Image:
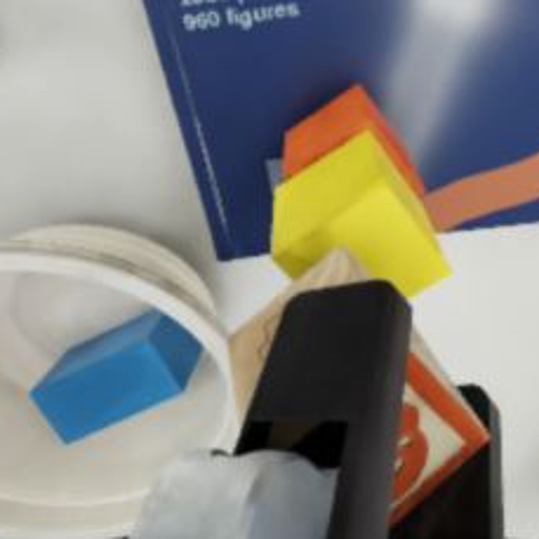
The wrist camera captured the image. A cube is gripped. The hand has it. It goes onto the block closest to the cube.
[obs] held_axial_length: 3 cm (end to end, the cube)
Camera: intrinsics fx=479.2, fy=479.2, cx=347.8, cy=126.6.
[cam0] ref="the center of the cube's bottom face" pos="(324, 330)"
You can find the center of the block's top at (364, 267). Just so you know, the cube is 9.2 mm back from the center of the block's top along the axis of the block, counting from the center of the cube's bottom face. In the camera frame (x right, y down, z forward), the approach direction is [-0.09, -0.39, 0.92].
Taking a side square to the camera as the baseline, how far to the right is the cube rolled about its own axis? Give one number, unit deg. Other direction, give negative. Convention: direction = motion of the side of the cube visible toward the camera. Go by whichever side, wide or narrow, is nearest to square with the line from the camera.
-18
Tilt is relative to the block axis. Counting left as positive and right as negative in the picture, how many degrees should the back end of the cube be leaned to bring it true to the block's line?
14°
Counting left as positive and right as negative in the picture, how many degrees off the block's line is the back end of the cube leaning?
-14°
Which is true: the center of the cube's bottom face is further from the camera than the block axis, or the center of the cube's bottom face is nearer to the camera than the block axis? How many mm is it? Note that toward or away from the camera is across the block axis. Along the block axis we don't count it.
Further, 7 mm
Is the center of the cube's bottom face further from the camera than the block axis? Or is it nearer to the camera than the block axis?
Further
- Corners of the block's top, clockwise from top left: (267, 258), (388, 184), (454, 275), (343, 338)
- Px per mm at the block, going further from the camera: 3.6
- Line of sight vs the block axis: 40 degrees
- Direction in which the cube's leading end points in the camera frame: [-0.32, -0.29, 0.90]
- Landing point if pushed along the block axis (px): (322, 298)
